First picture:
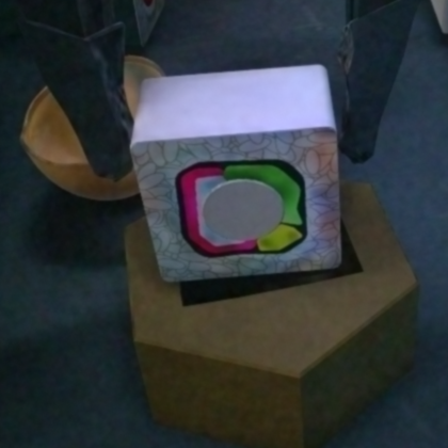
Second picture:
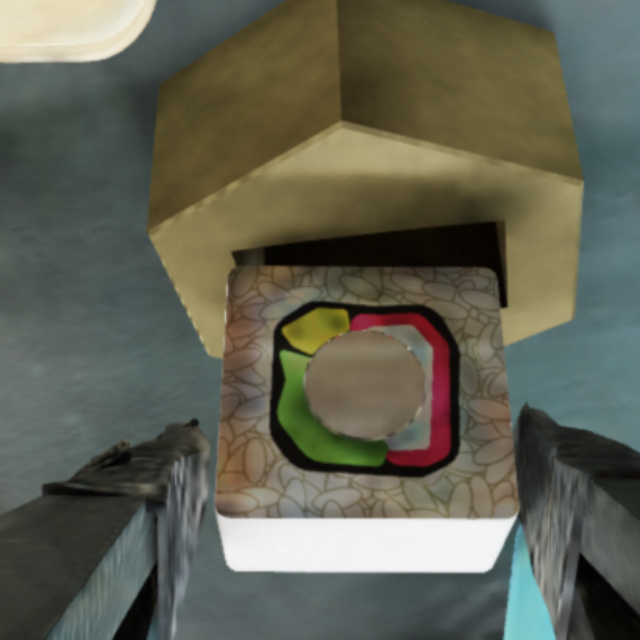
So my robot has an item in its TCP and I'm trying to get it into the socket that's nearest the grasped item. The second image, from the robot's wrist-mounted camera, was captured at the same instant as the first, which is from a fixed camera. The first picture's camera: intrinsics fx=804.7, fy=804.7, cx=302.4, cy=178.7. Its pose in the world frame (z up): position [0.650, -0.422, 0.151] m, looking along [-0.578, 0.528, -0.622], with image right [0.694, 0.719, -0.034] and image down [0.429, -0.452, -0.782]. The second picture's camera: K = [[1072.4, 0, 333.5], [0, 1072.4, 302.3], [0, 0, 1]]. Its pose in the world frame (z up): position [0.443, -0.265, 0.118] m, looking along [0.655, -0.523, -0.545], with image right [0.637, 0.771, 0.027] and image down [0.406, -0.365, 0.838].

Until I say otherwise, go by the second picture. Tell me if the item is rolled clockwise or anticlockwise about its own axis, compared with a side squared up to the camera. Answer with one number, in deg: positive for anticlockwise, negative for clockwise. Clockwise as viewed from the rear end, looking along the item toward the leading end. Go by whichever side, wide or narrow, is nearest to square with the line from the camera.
-3

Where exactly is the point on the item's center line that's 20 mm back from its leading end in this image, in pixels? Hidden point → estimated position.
(361, 431)

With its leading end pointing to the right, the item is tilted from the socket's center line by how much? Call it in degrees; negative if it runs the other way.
+1

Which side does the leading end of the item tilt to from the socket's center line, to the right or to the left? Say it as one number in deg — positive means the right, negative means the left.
+1

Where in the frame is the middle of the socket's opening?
(375, 280)

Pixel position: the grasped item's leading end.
(359, 305)

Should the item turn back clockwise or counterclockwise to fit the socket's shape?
counterclockwise

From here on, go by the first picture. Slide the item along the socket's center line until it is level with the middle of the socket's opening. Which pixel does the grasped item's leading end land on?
(253, 253)

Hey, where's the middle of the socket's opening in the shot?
(264, 252)

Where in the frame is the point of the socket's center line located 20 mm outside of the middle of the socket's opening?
(258, 181)

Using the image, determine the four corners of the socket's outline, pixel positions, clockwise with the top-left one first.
(171, 233), (335, 204), (364, 273), (182, 308)

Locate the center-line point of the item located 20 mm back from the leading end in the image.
(241, 168)

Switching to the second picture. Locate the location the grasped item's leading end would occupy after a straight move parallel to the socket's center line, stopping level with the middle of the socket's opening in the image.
(358, 281)

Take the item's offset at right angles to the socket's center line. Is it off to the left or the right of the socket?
left

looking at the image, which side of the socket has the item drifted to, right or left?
left

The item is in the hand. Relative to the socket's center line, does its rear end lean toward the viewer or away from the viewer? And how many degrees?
2 degrees away

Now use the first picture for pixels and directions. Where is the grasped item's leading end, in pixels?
(251, 239)

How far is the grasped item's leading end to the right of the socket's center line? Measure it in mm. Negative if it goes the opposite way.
-2.5

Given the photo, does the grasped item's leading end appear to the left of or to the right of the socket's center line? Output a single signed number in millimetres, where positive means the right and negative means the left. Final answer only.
-2.5
